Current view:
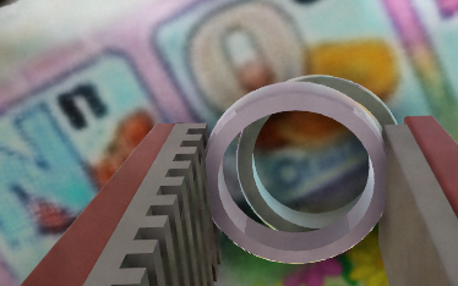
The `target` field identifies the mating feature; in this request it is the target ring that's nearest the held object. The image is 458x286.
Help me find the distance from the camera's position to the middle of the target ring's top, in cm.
8.0 cm
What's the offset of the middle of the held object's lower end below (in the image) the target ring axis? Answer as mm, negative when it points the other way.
-0.2
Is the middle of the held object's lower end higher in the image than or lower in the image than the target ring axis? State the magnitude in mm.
0.2 mm higher
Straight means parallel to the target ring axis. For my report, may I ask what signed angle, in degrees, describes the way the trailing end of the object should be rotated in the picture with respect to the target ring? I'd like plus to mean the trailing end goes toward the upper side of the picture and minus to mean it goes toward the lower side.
+13°
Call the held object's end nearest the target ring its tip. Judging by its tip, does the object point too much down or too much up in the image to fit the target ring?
up
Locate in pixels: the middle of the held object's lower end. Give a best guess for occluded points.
(296, 169)
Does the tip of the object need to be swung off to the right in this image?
No.
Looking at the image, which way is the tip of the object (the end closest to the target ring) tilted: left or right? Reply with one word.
right
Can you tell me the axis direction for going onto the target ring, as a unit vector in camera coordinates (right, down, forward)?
[-0.08, -0.22, 0.97]
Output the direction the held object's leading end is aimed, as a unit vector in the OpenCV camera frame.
[-0.02, -0.43, 0.90]
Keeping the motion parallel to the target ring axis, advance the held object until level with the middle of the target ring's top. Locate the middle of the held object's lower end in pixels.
(293, 161)
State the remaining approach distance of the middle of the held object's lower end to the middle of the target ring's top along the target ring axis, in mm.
Unclear from nearly end-on: probably 0 to 11 mm. A look from the side would help.
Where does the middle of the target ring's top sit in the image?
(321, 162)
